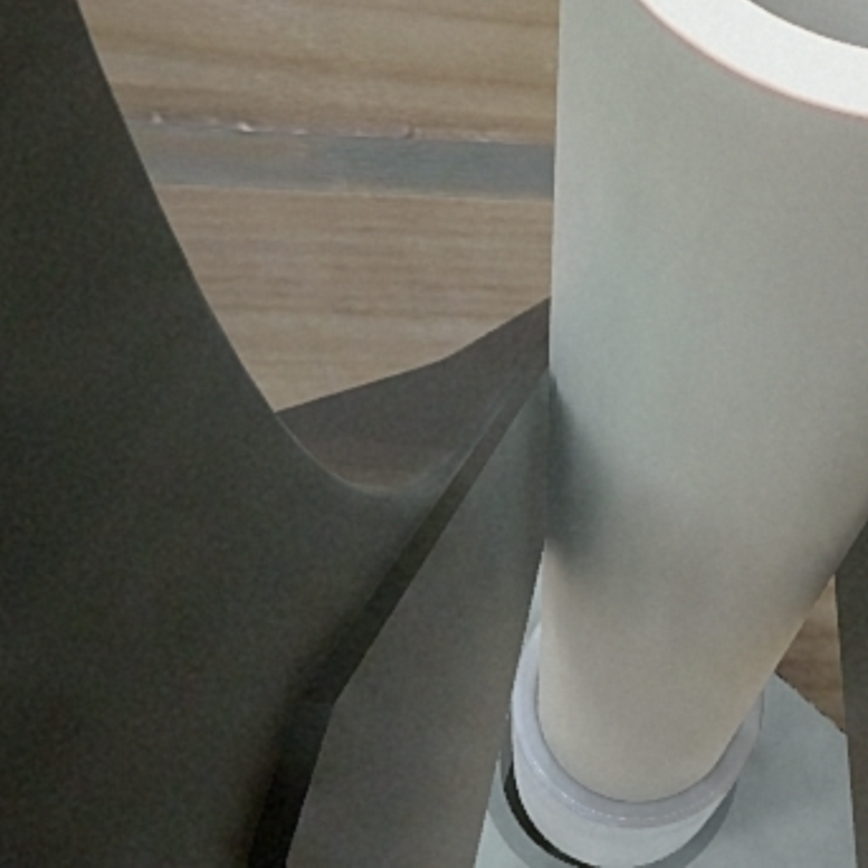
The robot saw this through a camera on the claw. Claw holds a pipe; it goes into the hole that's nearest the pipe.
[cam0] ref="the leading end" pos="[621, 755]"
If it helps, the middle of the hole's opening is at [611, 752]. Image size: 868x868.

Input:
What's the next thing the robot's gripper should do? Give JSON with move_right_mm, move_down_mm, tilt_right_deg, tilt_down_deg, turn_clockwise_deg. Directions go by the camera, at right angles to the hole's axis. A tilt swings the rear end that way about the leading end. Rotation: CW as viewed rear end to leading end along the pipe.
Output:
{"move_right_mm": -1.4, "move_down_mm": -0.8, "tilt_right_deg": 0, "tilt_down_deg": -2, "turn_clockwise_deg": 0}

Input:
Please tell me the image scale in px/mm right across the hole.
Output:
6.2

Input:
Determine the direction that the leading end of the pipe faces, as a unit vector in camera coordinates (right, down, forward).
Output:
[-0.14, 0.49, 0.86]

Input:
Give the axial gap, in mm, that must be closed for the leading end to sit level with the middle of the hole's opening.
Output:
Unclear from nearly end-on: about 0 to 18 mm. A look from the side would help.

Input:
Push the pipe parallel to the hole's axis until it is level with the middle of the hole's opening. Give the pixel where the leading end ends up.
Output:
[620, 758]

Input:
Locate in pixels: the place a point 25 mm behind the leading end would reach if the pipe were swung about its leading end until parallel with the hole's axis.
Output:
[631, 715]

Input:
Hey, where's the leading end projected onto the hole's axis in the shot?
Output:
[612, 750]

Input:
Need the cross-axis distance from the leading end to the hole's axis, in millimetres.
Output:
2
